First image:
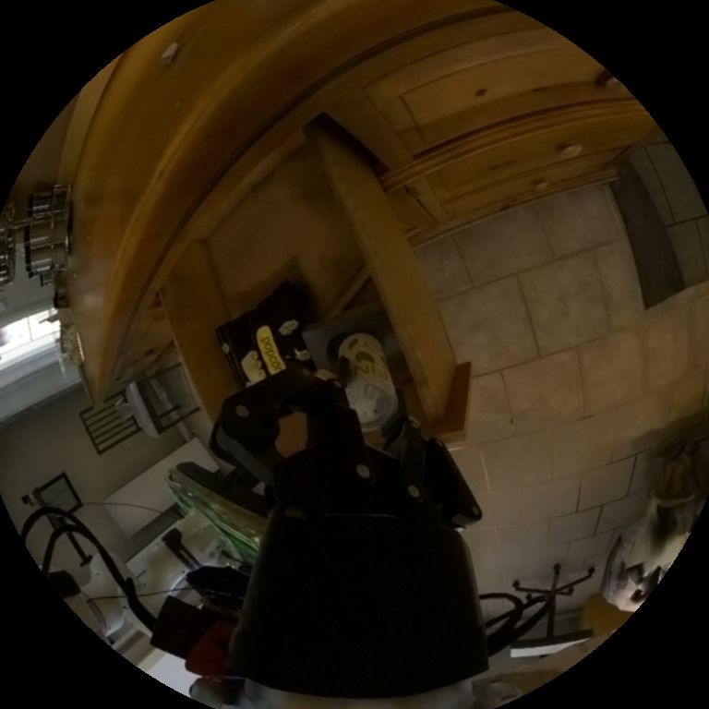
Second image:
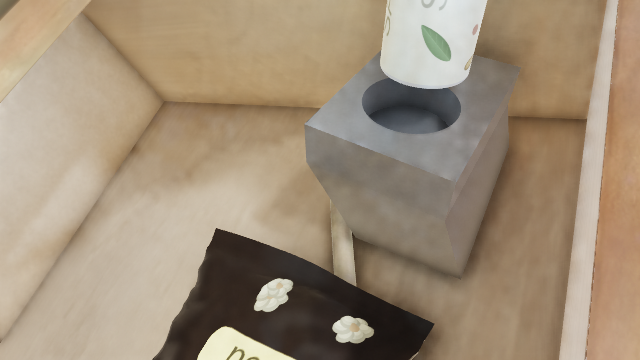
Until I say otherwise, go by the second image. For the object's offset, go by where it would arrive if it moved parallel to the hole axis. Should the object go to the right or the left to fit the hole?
It should go to the left.
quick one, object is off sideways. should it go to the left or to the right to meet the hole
to the left
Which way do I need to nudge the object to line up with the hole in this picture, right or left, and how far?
Left, 3.0 mm
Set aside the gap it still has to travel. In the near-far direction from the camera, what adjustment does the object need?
Move it nearer the camera.
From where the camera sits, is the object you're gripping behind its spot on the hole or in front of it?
Behind
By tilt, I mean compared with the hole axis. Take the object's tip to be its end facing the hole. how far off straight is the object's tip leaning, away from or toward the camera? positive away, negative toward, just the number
-7°
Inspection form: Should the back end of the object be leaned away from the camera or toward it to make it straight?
The back end should be leaned 7° toward the camera.
